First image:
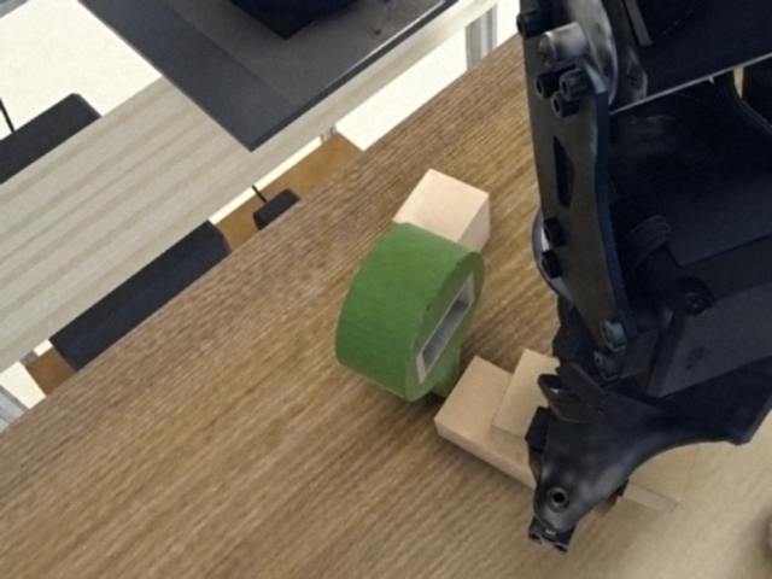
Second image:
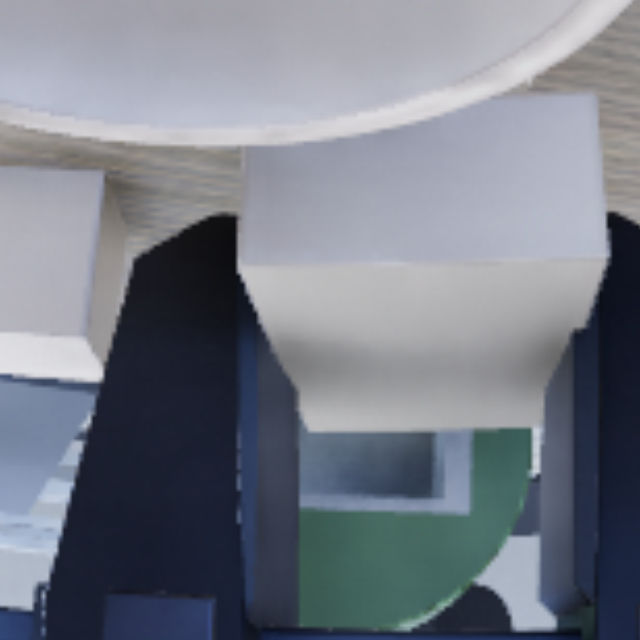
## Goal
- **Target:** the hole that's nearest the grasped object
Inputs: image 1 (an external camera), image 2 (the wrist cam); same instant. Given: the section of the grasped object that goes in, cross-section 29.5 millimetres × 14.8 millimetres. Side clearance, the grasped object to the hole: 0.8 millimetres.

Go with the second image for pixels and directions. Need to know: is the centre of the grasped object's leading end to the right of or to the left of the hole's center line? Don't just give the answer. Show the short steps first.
Leading end at [429, 371], hole at [334, 438]
Gap along the axis ≈ 29.1 mm
Pushed straight in, it lands at [413, 423]
Its miss has a component of 79.3 px right
Scale that way ≈ 7.11 px/mm
Offset = 79.3 / 7.11 = 11.2 mm
Answer: Right

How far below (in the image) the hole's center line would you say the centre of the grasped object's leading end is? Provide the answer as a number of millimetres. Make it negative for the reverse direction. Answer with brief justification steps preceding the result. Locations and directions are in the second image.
Leading end at [429, 371], hole at [334, 438]
Gap along the axis ≈ 29.1 mm
Pushed straight in, it lands at [413, 423]
Its miss has a component of 15.0 px toward the top of the picture
Scale that way ≈ 6.84 px/mm
Offset = 15.0 / 6.84 = 2.2 mm
Answer: -2.2

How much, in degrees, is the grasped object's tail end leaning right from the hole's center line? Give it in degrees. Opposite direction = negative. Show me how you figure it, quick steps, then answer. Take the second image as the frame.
Leading end at [429, 371]
50 mm back along its center line: [420, 222]
If it were straight, that would be at [472, 224]
The difference has a component of 51.8 px left
At about 11.47 px/mm, that's 51.8 / 11.47 = 4.5 mm
Its tail end leans asin(4.5 / 50) = 5° that way, so its leading end points right
Answer: -5

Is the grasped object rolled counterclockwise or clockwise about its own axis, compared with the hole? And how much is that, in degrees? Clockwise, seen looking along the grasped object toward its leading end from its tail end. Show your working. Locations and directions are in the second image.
Across its leading end, its midline runs from [308, 373] to [550, 368]
Matched to the hole, that would run from [308, 369] to [551, 371]
So it's rolled about 2° counterclockwise
Answer: Counterclockwise, 2°
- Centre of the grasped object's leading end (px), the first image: [507, 394]
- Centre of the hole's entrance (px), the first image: [446, 327]
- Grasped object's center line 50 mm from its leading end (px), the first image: [658, 453]
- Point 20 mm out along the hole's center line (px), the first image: [498, 352]
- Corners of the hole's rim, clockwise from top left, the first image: [467, 281], [469, 305], [425, 374], [421, 352]
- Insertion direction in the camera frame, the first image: [-0.85, -0.40, 0.35]
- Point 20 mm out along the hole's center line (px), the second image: [336, 406]
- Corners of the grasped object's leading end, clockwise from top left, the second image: [309, 315], [548, 310], [553, 427], [307, 432]
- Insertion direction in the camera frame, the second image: [-0.02, 0.50, 0.87]
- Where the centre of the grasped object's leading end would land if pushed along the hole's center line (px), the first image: [430, 356]

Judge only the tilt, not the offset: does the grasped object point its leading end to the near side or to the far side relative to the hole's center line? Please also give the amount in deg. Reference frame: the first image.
Near side, 2°

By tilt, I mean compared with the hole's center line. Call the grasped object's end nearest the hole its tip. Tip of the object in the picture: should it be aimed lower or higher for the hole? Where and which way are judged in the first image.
higher
